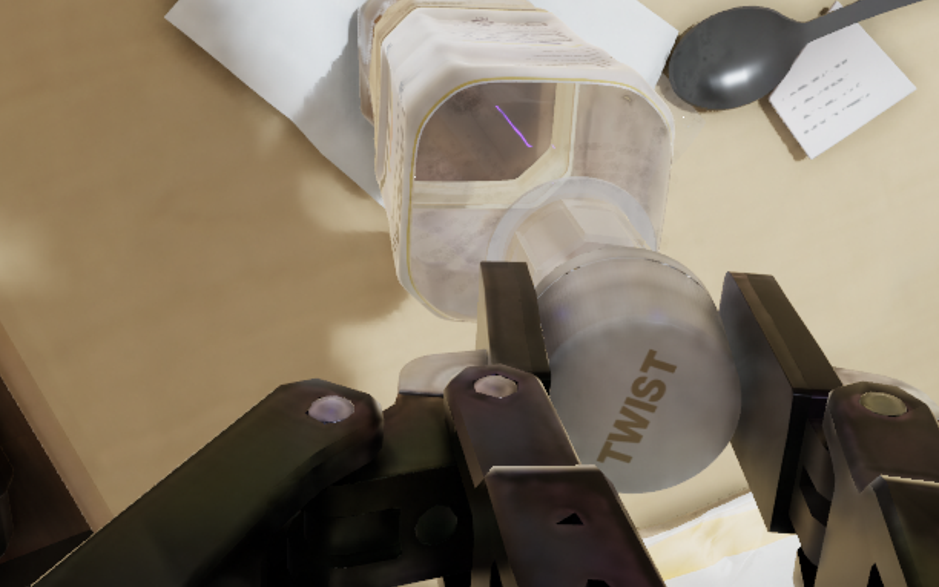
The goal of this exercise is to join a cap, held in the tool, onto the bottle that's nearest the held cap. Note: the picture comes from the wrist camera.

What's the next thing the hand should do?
Tilt the cap's rear end 8° to the right and 2° toward the top of the picture, pivoting on its leading end. Then guide it straight on.
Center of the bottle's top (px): x=599, y=305
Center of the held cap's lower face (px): x=617, y=338
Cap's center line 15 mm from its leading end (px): x=631, y=387
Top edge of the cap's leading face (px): x=623, y=245
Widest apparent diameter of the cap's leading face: 204 px
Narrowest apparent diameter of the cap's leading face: 175 px
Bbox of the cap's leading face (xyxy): [516, 246, 718, 423]
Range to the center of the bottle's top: 18.5 cm
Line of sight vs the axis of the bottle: 29°
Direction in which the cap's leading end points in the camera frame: [0.02, -0.36, 0.93]
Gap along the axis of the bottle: 12.2 mm
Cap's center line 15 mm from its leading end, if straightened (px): x=645, y=383
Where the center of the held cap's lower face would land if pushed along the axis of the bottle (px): x=597, y=306
